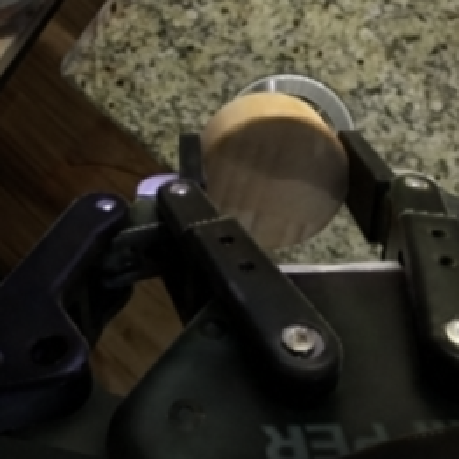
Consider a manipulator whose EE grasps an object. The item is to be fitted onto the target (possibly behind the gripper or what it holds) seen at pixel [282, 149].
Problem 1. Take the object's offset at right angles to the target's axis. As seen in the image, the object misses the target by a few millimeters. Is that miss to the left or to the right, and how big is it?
To the left, 6.7 mm
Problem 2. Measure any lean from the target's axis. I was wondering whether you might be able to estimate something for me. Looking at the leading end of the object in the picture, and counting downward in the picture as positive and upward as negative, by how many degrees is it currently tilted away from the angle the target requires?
-19°
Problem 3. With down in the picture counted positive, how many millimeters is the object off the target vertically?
1.3 mm
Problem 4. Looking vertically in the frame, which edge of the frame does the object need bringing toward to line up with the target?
The top edge
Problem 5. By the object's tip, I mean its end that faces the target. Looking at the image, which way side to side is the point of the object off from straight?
Left
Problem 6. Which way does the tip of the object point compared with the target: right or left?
Left
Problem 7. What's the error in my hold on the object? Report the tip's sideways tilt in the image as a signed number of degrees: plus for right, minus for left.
-13°
